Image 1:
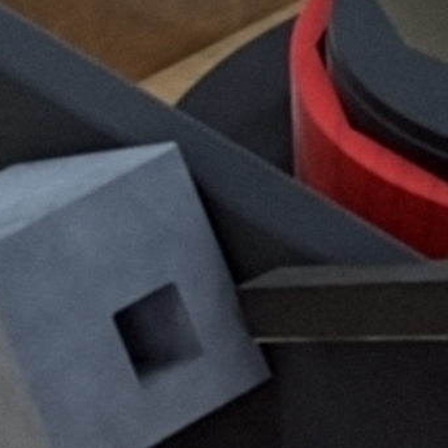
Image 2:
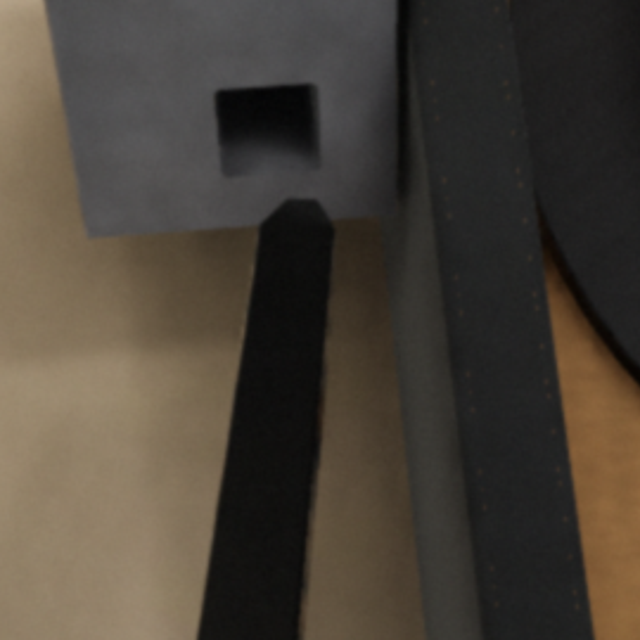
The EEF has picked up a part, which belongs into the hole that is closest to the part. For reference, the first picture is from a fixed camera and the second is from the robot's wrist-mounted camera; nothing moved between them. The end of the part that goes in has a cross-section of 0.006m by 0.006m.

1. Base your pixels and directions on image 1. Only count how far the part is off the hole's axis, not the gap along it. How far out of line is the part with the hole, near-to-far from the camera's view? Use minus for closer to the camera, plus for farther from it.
+1.0 mm
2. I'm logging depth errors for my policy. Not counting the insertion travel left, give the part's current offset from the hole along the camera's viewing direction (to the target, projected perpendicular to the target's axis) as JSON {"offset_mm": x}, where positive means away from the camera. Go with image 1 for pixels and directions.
{"offset_mm": 1.0}
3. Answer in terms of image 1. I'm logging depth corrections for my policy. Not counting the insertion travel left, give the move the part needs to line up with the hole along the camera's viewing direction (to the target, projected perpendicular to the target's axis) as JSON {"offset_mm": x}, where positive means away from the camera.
{"offset_mm": -1.0}
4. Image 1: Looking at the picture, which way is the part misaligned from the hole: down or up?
Up
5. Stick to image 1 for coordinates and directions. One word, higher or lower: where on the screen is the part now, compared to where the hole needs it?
higher
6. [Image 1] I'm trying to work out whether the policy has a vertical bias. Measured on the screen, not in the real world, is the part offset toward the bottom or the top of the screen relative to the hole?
Top
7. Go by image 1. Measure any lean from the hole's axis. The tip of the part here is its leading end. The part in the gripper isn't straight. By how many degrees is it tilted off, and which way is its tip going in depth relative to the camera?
9°, tip away from the camera
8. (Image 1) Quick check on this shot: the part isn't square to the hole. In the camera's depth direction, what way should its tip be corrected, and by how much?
Toward the camera, 9°
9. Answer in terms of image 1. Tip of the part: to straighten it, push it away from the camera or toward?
Toward
